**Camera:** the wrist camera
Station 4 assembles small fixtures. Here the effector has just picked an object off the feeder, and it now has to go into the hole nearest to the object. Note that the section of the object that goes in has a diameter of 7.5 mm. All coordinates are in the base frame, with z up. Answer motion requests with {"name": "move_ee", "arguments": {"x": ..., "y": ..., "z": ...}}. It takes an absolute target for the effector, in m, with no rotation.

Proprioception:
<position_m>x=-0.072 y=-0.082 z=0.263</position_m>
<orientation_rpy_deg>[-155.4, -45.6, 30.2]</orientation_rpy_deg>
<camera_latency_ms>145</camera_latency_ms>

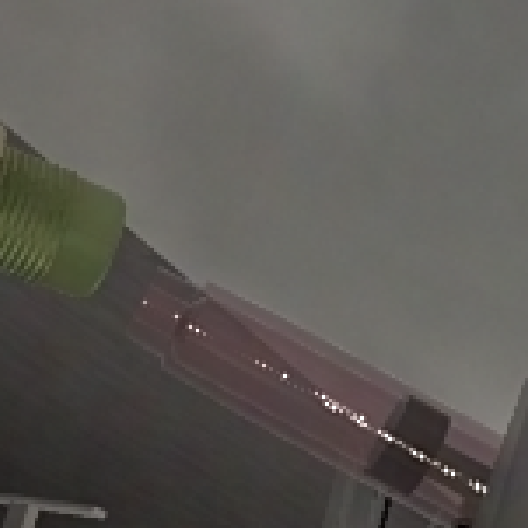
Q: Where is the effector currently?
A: x=-0.072 y=-0.082 z=0.263
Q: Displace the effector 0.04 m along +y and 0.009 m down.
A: {"name": "move_ee", "arguments": {"x": -0.072, "y": -0.042, "z": 0.254}}
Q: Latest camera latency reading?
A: 145 ms
